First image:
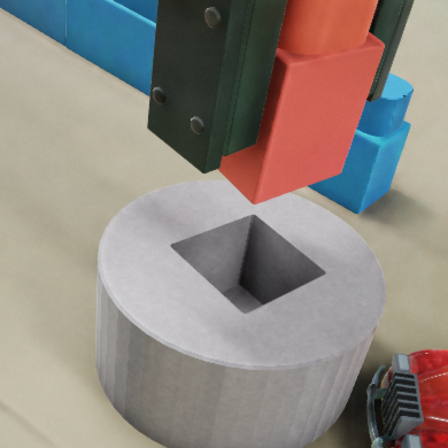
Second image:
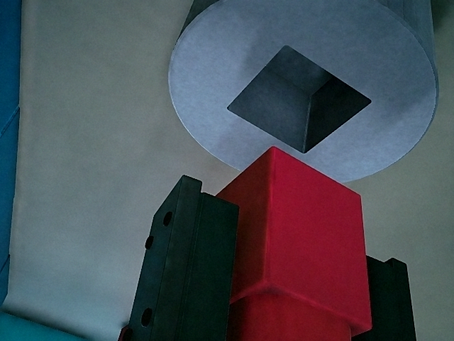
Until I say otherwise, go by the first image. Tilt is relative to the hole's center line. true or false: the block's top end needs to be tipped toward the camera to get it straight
false

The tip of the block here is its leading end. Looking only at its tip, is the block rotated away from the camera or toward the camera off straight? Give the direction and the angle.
Away from the camera, 5°

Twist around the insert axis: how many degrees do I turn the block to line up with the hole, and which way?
2°, counterclockwise

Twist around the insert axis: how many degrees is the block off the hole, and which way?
2°, clockwise

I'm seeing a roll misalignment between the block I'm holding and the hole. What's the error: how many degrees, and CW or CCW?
2° CW

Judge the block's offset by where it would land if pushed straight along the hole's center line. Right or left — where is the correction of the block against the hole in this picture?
Right

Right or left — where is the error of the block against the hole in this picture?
Left

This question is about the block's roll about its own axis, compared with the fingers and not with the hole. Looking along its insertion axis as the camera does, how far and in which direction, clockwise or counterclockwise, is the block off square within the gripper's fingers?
It's 7° clockwise off square in the fingers.

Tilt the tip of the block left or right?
Right
